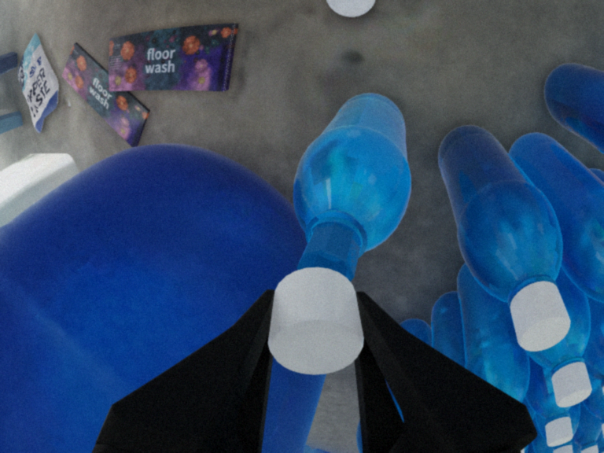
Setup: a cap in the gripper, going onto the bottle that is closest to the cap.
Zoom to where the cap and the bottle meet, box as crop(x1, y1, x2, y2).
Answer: crop(210, 180, 390, 360)
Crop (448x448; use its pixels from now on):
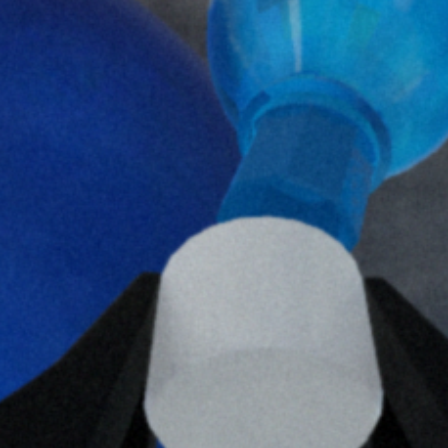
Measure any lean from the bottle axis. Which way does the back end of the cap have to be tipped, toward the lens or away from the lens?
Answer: Away from the lens
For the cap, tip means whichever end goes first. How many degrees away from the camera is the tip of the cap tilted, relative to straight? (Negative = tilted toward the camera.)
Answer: 9°
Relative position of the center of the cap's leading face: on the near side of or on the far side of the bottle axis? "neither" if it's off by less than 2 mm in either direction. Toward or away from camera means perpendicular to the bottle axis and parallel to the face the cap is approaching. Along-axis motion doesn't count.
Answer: Near side
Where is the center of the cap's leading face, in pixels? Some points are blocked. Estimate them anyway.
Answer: [261, 298]
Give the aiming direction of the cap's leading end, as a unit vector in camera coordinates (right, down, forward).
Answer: [0.02, -0.48, 0.88]
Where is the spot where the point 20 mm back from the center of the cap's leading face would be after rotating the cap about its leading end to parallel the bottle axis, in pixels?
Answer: [223, 405]
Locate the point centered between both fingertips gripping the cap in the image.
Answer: [261, 306]
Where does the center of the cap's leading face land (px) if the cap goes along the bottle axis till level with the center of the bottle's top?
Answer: [291, 209]
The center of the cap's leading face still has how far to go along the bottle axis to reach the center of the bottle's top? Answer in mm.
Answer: 20.8 mm
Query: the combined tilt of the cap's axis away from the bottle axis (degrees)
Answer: 16°
